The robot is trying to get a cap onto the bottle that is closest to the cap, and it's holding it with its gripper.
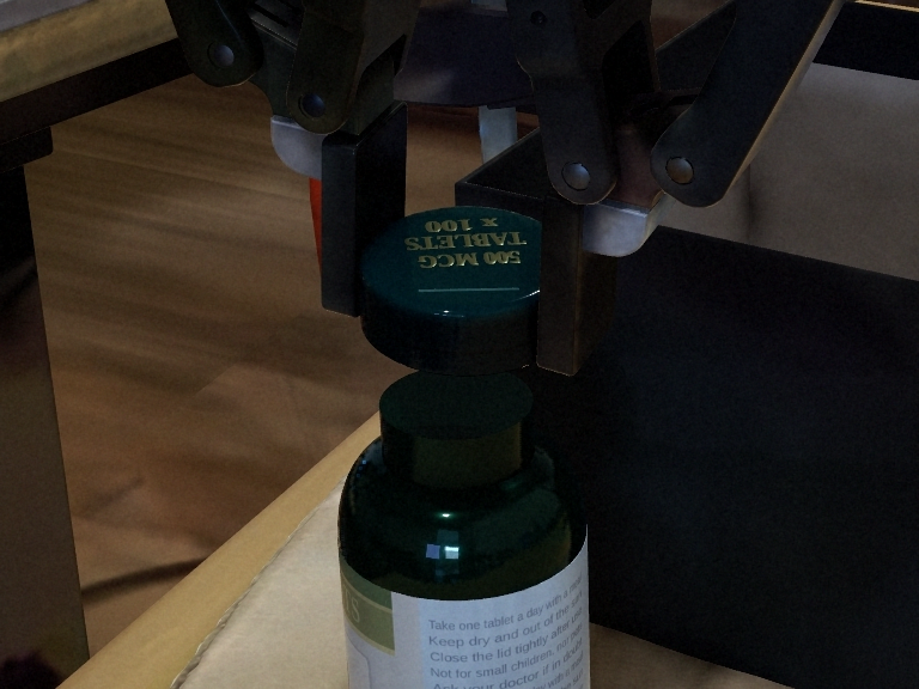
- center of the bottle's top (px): (456, 401)
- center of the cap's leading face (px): (466, 319)
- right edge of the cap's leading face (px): (572, 318)
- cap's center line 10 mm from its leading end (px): (466, 274)
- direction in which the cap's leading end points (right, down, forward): [0.01, 0.84, 0.54]
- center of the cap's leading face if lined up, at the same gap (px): (451, 291)
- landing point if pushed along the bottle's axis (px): (471, 431)
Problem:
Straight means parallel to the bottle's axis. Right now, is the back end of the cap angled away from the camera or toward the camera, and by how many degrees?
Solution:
Toward the camera, 5 degrees
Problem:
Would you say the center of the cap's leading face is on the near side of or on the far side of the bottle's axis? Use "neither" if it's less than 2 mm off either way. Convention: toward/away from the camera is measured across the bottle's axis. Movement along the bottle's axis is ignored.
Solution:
near side
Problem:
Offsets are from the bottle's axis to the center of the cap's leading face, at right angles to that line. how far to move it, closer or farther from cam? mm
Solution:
farther, 12 mm
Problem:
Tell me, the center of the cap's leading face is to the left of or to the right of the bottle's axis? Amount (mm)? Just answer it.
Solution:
right, 3 mm
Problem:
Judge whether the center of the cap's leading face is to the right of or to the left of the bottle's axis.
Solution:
right
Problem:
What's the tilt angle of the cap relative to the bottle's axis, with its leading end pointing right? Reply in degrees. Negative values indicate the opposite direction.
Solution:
-2
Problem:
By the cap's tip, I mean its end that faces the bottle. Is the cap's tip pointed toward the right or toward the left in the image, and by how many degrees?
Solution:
Toward the left, 2°
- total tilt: 5°
